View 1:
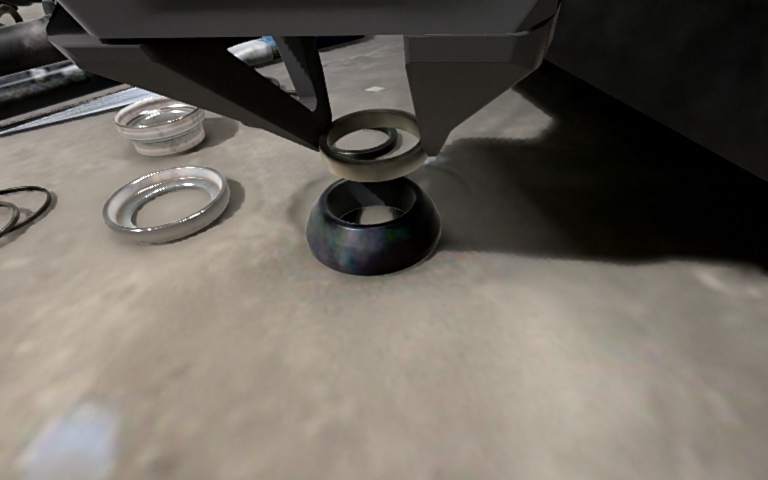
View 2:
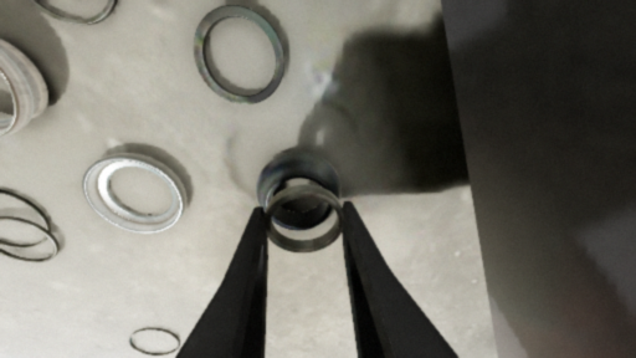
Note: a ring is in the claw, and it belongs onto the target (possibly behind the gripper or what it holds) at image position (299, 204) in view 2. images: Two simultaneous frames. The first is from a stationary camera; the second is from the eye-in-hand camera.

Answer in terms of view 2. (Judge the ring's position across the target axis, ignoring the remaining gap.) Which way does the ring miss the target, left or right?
right

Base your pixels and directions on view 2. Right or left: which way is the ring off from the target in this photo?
It's off to the right.

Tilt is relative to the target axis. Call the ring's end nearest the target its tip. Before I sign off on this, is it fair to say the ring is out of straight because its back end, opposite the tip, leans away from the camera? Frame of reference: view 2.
Yes

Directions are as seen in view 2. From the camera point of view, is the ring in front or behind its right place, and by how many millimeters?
In front, 3.6 mm

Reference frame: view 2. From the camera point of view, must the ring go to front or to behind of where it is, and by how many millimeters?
To behind, 3.6 mm

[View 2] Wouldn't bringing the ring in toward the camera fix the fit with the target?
No
